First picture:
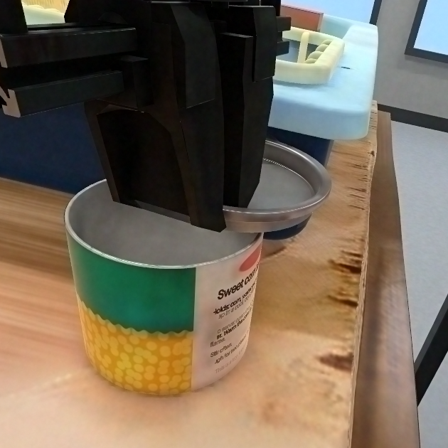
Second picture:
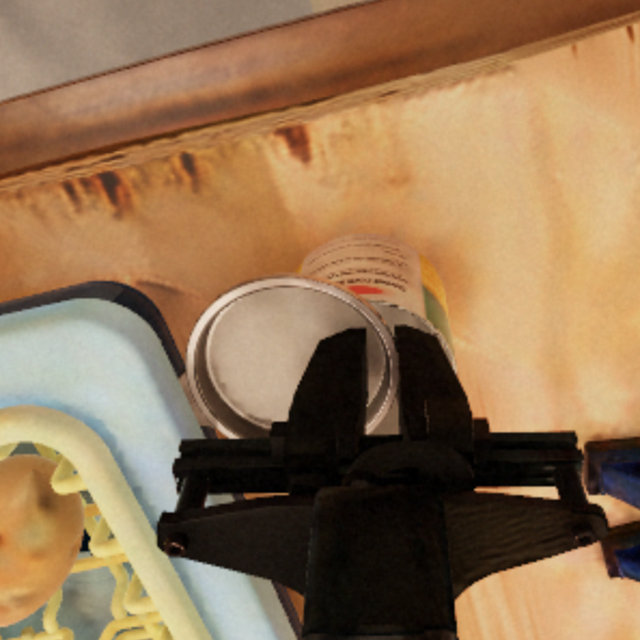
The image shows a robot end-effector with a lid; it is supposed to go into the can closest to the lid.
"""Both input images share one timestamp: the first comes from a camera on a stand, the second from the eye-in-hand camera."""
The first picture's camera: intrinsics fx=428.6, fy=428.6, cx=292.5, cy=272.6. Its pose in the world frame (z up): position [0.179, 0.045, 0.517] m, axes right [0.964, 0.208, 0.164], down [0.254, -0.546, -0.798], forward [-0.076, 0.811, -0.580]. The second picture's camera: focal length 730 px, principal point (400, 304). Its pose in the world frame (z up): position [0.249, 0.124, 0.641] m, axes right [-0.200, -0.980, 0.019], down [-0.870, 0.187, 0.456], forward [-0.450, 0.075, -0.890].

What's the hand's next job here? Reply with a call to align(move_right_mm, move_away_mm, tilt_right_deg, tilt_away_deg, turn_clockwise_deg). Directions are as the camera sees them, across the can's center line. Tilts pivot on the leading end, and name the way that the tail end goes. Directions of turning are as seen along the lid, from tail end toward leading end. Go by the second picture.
align(21.3, 9.3, 0, 1, 0)
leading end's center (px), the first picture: (236, 189)
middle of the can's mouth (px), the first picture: (170, 211)
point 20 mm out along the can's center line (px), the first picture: (170, 150)
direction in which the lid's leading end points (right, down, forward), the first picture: [-0.17, 0.79, 0.59]
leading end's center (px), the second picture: (296, 358)
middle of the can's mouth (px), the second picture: (363, 383)
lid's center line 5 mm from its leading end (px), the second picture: (294, 366)
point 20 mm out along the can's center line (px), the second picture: (361, 421)
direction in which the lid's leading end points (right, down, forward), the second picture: [-0.02, -0.44, 0.90]
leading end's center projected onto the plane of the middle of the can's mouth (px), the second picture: (298, 350)
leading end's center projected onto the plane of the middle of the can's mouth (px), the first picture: (235, 201)
